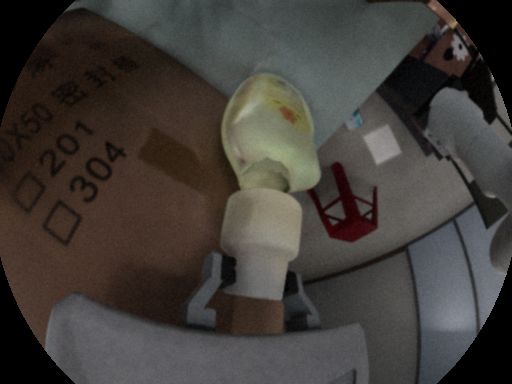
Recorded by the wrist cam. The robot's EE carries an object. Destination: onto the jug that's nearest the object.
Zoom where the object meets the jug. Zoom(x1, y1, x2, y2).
zoom(140, 90, 420, 370)
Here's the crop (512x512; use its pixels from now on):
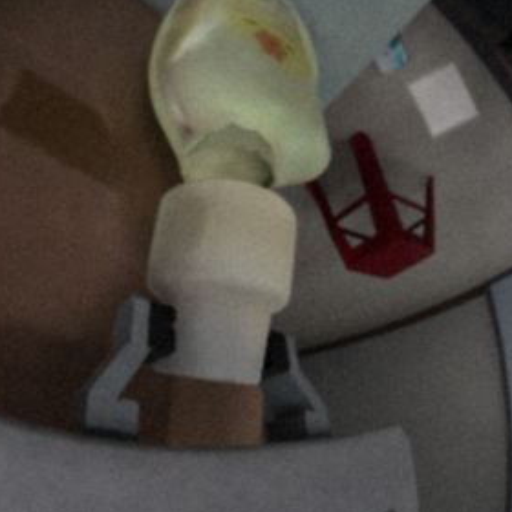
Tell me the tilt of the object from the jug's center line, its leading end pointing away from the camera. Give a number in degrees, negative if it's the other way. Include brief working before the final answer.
If it were straight, the object would be seen about 56° from end-on
It's seen about 62° from end-on
Its back end leans 62 - 56 = 6° further from the camera, so its leading end points nearer to the camera
Answer: -6
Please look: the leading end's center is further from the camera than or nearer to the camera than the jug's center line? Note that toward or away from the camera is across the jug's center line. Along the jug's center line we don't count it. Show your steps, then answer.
Leading end at (227, 216), jug at (229, 177)
Gap along the axis ≈ 37.7 mm
Pushed straight on, it lands at (232, 153)
Its miss has a component of 24.7 px nearer to the camera
Scale that way ≈ 1.31 px/mm
Offset = 24.7 / 1.31 = 18.9 mm
Answer: nearer
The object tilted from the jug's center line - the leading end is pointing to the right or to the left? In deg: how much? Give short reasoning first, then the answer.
Leading end at (227, 216)
50 mm back along its center line: (211, 333)
If it were straight, that would be at (218, 331)
The difference has a component of 6.5 px to the left
At about 2.79 px/mm, that's 6.5 / 2.79 = 2.3 mm
Its back end leans asin(2.3 / 50) = 3° that way, so its leading end points to the right
Answer: right, 3°
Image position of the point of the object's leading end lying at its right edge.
(294, 223)
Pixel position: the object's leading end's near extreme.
(230, 177)
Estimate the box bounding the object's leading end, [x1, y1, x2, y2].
[161, 176, 295, 244]
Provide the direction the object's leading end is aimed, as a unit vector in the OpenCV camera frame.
[0.14, -0.83, 0.55]
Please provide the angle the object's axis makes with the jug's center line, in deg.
7°
